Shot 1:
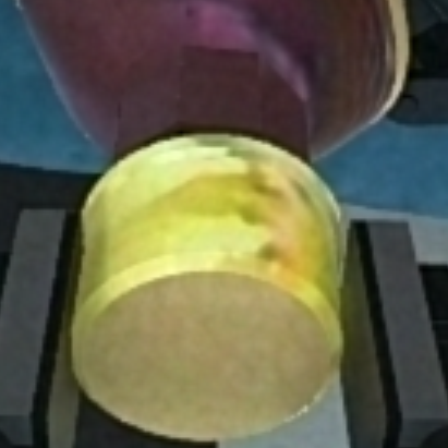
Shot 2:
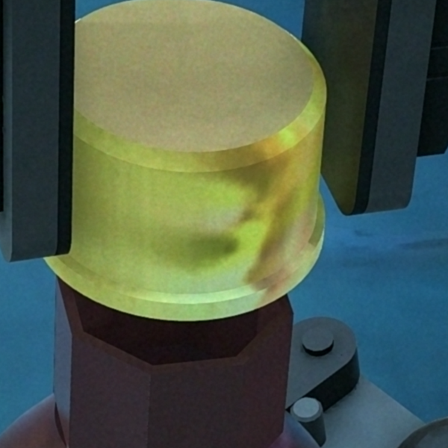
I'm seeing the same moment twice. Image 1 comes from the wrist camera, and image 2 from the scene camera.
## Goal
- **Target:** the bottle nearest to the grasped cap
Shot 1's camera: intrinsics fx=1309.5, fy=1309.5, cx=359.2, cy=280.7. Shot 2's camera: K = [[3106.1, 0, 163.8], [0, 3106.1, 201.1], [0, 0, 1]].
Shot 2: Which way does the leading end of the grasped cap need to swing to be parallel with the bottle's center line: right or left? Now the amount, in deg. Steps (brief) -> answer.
Leading end at (177, 228)
20 mm back along its center line: (187, 89)
If it were straight, that would be at (184, 89)
The difference has a component of 2.8 px right
At about 9.11 px/mm, that's 2.8 / 9.11 = 0.3 mm
Its rear end leans asin(0.3 / 20) = 1° that way, so its leading end points left
=> Right, 1°
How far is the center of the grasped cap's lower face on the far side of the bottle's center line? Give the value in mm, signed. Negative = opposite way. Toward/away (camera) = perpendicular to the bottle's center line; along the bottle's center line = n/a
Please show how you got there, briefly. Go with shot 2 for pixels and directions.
Shot 2: leading end at (177, 228), bottle at (175, 293)
Shot 1: leading end at (212, 237), bottle at (209, 207)
Let g be the gap along the axis, d the offset away from shot 2's camera, and s the offset to the right in shot 2
s ≈ 0.0 mm
In shot 2 it looks 7.5 mm out along the axis: 0.75 g + 0.66 d = 7.5
In shot 1 it looks 3.9 mm out along the axis: 0.6 g - 0.76 d + 0.24 s = 3.9
Solving: g = 8.6 mm, d = 1.6 mm
=> 1.6
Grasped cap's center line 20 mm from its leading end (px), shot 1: (211, 345)
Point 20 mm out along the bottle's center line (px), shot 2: (181, 158)
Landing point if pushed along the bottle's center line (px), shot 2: (175, 284)
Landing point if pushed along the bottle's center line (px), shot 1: (213, 197)
